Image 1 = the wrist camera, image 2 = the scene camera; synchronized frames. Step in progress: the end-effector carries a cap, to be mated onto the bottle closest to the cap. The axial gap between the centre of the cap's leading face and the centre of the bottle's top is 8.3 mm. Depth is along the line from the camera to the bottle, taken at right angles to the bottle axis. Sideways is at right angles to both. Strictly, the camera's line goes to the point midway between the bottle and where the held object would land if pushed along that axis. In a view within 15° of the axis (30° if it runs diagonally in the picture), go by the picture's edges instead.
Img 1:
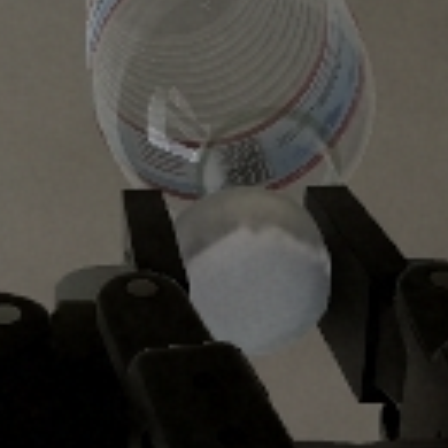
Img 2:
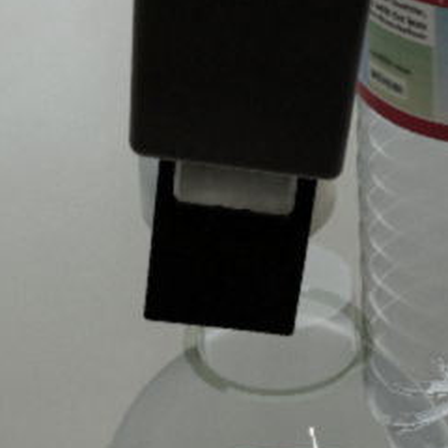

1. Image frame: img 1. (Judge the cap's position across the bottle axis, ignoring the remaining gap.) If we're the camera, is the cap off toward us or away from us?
away from us
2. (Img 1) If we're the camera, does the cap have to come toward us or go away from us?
toward us
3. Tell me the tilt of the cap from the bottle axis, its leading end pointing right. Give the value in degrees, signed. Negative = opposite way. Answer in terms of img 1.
0
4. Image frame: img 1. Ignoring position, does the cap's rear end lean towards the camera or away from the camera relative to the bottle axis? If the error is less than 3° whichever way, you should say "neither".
neither
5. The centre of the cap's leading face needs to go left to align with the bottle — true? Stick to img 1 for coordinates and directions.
no
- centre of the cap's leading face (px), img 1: (238,255)
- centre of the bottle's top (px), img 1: (279,201)
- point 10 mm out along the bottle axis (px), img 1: (292,229)
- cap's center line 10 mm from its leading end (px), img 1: (249,289)
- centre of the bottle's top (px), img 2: (276,284)
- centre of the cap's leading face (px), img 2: (238,203)
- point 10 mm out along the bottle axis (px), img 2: (275,227)
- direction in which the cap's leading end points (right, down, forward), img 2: [0.10, 0.80, 0.59]
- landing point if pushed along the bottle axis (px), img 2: (239,249)
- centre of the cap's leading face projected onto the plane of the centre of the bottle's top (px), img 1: (230,231)
